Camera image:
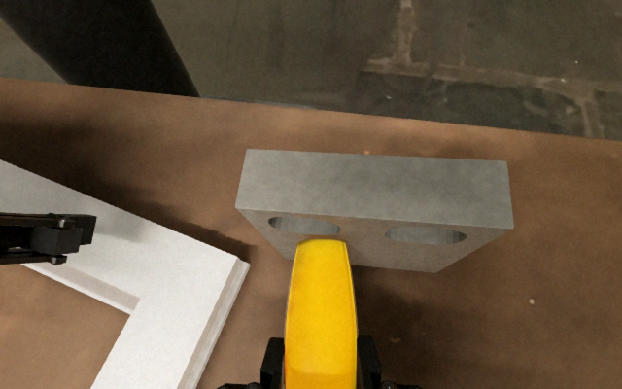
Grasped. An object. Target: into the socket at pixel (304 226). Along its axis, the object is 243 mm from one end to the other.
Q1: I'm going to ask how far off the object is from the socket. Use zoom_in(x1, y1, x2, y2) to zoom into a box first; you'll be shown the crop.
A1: zoom_in(210, 149, 450, 389)
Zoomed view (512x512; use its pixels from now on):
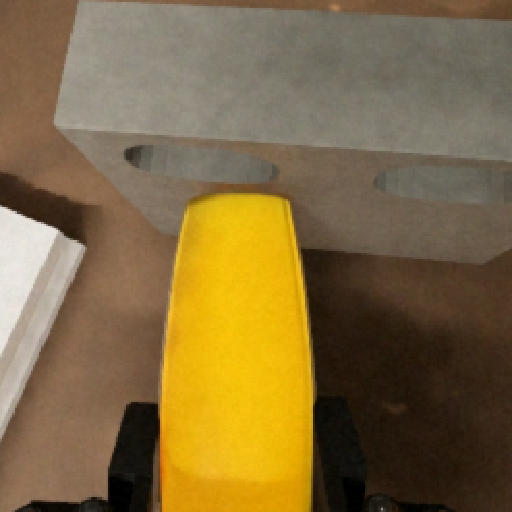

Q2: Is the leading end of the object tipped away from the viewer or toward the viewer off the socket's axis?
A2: Away

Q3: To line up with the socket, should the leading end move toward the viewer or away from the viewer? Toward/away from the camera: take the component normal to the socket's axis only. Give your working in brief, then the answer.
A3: Leading end at [238, 195], socket at [201, 165]
Gap along the axis ≈ 1.0 mm
Pushed straight in, it lands at [238, 191]
Its miss has a component of 21.2 px away from the viewer
Scale that way ≈ 1.1 px/mm
Offset = 21.2 / 1.1 = 19.3 mm
So: Toward

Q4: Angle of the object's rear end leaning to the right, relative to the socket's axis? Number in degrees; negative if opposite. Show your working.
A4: Leading end at [238, 195]
50 mm back along its center line: [237, 432]
If it were straight, that would be at [214, 429]
The difference has a component of 21.9 px to the right
At about 4.88 px/mm, that's 21.9 / 4.88 = 4.5 mm
Its rear end leans asin(4.5 / 50) = 5° that way, so its leading end points to the left
So: 5
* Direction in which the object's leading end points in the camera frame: [0.02, -0.89, 0.46]
